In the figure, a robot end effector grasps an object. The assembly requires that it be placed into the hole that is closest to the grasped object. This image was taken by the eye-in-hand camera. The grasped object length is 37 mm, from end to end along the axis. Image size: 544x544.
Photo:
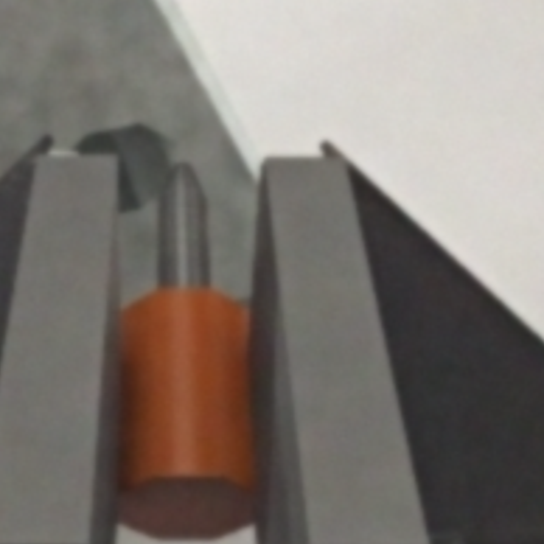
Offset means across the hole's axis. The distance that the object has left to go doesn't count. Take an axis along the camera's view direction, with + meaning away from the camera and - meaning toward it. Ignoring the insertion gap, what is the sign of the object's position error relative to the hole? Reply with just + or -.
-

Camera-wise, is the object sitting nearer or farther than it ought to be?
nearer

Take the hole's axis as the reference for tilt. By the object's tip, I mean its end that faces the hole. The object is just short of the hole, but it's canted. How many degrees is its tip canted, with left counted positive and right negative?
-17°

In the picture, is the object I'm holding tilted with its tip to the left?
No

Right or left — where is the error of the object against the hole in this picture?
Right
